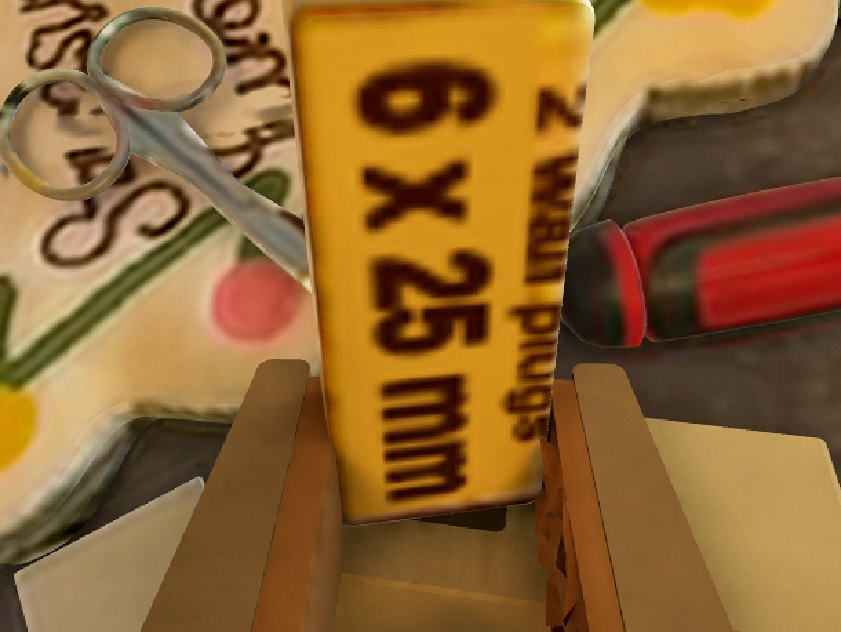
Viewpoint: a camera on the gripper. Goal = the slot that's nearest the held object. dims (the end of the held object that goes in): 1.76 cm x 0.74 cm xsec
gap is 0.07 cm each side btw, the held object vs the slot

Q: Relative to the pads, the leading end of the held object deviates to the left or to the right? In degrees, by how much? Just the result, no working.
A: 1° left
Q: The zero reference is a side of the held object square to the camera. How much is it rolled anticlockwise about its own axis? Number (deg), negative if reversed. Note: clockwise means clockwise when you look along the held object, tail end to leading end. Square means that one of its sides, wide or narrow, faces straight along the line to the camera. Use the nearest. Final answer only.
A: 11
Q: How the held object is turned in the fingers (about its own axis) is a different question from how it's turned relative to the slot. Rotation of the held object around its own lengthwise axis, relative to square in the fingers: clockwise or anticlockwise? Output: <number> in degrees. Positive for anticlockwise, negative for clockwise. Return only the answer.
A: 11
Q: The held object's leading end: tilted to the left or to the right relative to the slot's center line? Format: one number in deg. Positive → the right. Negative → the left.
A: 0
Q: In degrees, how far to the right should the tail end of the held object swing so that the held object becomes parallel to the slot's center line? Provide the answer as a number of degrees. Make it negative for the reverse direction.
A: 0
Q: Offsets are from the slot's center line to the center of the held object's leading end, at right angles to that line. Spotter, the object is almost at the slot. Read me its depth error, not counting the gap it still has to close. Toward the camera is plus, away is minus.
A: +4 mm
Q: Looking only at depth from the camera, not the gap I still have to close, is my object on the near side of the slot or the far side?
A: It's on the near side.
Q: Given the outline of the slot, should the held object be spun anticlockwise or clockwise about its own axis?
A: Clockwise
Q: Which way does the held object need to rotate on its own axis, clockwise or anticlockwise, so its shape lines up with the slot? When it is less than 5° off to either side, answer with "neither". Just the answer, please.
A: Clockwise
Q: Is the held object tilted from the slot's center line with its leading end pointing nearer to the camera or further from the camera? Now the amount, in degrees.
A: 0°
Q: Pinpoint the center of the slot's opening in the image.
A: (407, 481)
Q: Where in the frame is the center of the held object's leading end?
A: (433, 487)
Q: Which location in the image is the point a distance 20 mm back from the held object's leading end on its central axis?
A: (436, 297)
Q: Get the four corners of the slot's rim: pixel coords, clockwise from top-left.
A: (321, 435), (513, 459), (504, 533), (294, 504)
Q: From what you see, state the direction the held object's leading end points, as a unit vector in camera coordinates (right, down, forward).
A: [-0.02, 0.81, 0.59]
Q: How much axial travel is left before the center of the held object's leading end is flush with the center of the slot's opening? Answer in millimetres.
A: 3 mm
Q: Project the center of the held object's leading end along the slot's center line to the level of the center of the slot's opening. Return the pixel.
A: (432, 511)
